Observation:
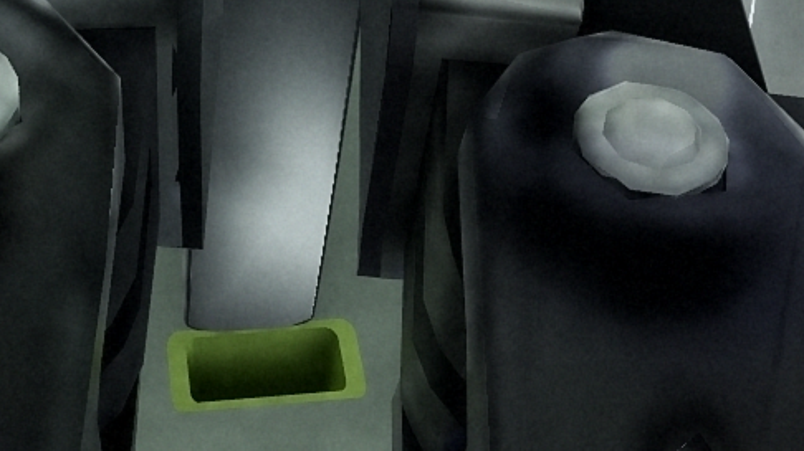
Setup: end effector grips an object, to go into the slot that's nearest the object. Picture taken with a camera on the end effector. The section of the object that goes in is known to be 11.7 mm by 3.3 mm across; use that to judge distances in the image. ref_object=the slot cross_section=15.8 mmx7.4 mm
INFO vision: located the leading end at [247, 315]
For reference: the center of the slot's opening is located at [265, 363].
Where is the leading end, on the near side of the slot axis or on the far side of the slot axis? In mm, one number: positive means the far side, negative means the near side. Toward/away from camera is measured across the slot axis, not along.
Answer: -9
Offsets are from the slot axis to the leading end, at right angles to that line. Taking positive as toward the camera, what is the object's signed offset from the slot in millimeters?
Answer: +9 mm
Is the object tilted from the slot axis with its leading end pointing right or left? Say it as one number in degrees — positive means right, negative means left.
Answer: -0.9
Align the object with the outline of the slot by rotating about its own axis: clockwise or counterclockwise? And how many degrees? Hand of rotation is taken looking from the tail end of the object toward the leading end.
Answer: counterclockwise, 0.2°
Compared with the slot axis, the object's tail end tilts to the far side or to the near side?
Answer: far side
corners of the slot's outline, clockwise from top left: [184, 338], [336, 326], [348, 390], [191, 403]
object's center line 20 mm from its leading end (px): [262, 157]
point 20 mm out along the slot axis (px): [274, 249]
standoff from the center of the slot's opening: 24 mm
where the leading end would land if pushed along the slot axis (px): [238, 448]
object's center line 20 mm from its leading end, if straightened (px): [256, 171]
